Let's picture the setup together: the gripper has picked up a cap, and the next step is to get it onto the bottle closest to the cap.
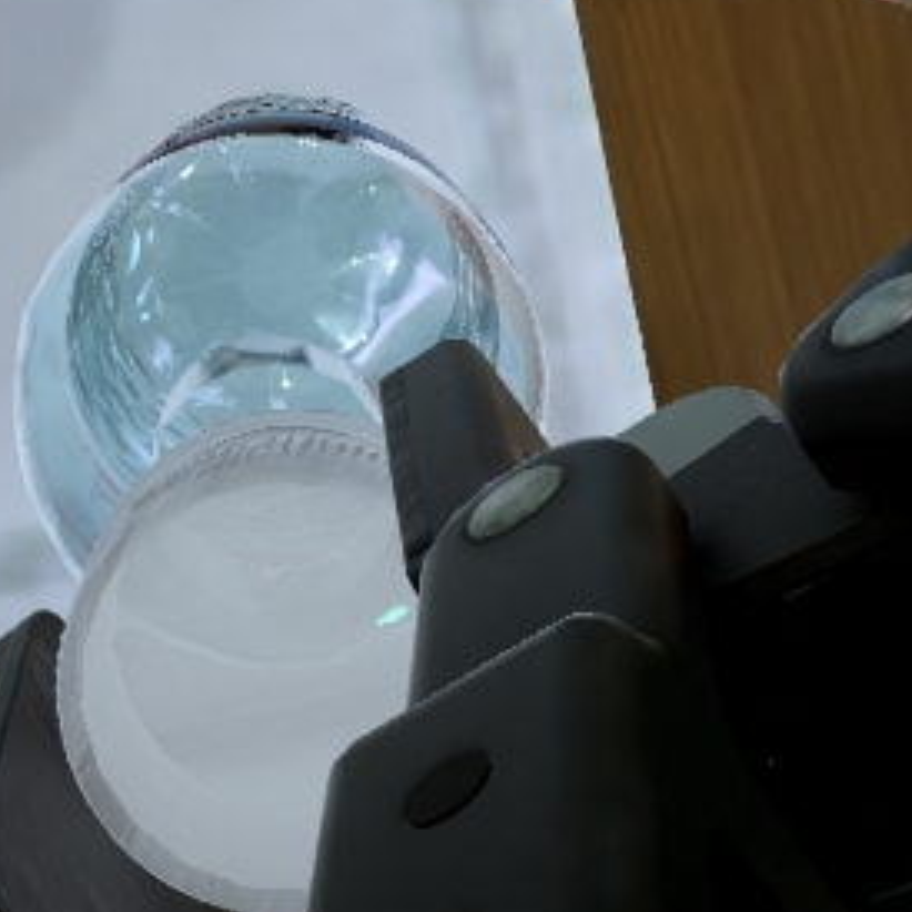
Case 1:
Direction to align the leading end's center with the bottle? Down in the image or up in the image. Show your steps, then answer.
Leading end at (301, 629), bottle at (272, 486)
Gap along the axis ≈ 71.9 mm
Pushed straight on, it lands at (302, 418)
Its miss has a component of 68.7 px up in the image
Scale that way ≈ 10.29 px/mm
Offset = 68.7 / 10.29 = 6.7 mm
=> Down
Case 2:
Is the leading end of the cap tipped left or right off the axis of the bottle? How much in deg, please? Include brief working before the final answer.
Leading end at (301, 629)
10 mm back along its center line: (291, 673)
If it were straight, that would be at (301, 676)
The difference has a component of 10.3 px left
At about 16.97 px/mm, that's 10.3 / 16.97 = 0.6 mm
Its rear end leans asin(0.6 / 10) = 3° that way, so its leading end points right
=> Right, 3°
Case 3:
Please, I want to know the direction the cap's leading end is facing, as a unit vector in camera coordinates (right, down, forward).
[0.02, -0.08, 1.00]
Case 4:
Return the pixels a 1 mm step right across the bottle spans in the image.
10.4
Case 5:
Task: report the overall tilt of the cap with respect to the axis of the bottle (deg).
4°
